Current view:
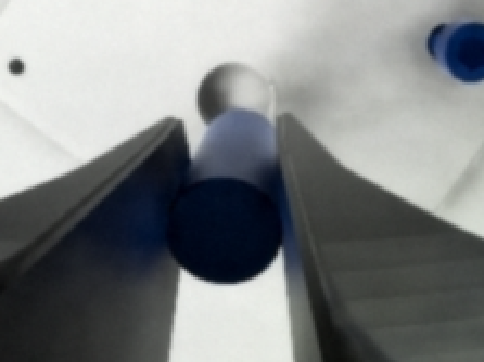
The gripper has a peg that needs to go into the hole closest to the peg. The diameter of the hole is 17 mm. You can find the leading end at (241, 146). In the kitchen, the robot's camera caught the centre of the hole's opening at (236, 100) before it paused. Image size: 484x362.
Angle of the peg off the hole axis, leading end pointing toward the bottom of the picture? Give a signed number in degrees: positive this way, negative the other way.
1
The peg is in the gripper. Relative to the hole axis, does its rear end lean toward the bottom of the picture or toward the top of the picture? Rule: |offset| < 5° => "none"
none
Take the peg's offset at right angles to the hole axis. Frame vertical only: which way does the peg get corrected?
Toward the top
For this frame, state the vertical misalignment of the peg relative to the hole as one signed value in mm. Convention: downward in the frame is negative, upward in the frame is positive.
-7.0 mm
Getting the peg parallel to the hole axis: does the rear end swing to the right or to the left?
right
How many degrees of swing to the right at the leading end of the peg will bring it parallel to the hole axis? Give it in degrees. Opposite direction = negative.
-3
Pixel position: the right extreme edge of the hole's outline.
(274, 99)
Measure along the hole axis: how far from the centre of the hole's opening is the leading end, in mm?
Unclear from nearly end-on: about 1 to 17 mm. A side view would settle it.
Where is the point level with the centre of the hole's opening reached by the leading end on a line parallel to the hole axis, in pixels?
(240, 130)
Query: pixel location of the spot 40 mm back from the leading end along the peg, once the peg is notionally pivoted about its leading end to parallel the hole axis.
(243, 217)
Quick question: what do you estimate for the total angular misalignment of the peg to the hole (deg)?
4°
